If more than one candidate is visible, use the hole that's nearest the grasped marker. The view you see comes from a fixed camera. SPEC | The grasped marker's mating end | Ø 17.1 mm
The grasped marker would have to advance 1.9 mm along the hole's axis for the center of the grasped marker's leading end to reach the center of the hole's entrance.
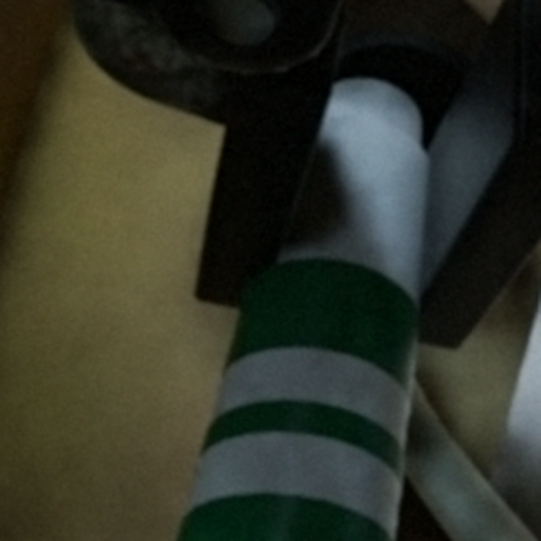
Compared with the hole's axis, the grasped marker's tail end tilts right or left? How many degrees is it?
left, 1°
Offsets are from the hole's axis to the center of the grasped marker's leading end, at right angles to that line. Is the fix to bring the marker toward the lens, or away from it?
Toward the lens, 1.2 mm.
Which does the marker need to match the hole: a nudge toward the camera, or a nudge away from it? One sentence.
It needs a nudge toward the camera.
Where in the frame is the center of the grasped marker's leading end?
(367, 120)
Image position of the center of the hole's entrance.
(397, 107)
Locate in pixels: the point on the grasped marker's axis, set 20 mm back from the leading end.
(344, 245)
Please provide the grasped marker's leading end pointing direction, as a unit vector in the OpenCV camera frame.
[0.03, -0.72, 0.70]
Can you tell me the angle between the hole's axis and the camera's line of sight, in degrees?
41°
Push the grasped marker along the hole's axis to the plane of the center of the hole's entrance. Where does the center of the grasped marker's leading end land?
(369, 110)
